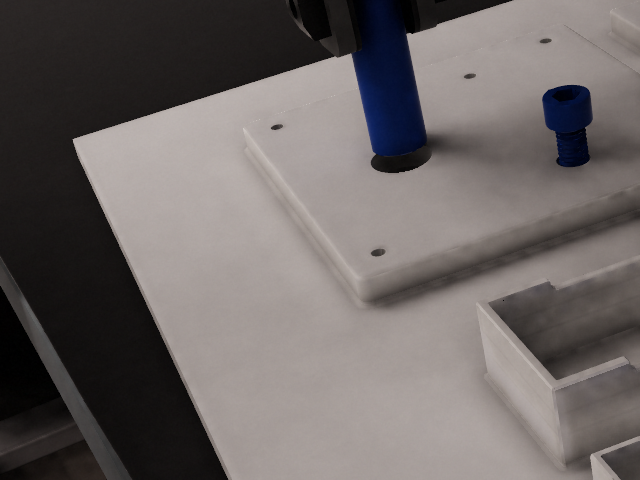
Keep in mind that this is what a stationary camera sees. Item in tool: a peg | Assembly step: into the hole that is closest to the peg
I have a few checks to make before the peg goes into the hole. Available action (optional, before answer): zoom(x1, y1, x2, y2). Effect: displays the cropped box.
zoom(260, 0, 550, 290)
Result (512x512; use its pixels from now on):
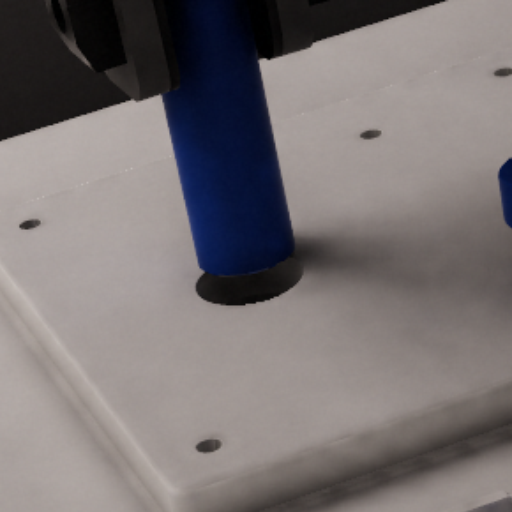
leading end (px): [247, 256]
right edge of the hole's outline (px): [302, 267]
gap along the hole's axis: 0.7 mm
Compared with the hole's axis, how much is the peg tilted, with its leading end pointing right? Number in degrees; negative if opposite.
1
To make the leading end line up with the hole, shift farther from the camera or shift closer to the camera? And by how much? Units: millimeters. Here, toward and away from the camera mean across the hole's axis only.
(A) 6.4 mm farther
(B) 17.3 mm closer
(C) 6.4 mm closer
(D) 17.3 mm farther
C
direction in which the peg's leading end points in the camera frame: [0.21, 0.88, 0.43]
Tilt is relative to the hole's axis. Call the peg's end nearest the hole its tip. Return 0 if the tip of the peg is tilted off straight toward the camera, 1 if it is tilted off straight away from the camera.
0
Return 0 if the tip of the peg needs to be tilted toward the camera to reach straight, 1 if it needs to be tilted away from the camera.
1
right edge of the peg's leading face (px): [296, 246]
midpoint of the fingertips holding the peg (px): [197, 17]
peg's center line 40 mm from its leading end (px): [198, 23]
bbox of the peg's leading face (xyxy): [198, 235, 295, 278]
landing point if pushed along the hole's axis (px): [248, 260]
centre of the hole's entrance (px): [249, 278]
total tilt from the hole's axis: 4°
